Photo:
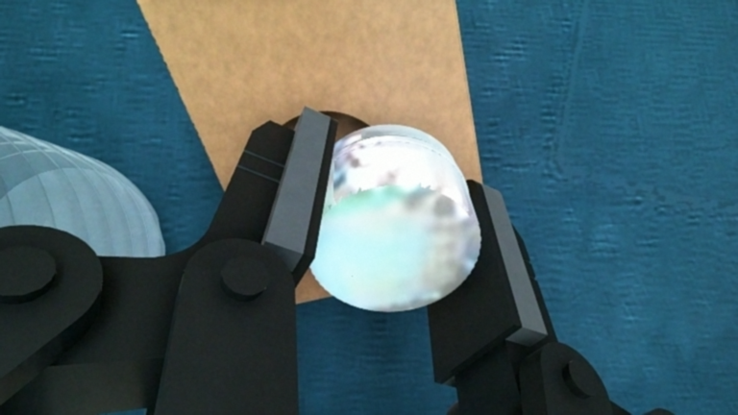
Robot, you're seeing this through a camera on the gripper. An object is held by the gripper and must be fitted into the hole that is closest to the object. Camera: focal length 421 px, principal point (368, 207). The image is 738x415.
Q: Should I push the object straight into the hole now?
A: No. Swing the object's tail end 2 degrees left and 10 degrees towards the camera, pivoting on its leading end. Shift the object 13.8 mm left and 9.2 mm away from the camera. Then push it straight in.
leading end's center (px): (386, 192)
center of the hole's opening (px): (328, 180)
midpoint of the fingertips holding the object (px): (385, 200)
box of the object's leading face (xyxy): [311, 124, 460, 248]
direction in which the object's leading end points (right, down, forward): [-0.04, -0.60, 0.80]
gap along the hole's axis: 26.1 mm
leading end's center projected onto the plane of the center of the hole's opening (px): (381, 151)
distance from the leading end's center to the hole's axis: 16.6 mm
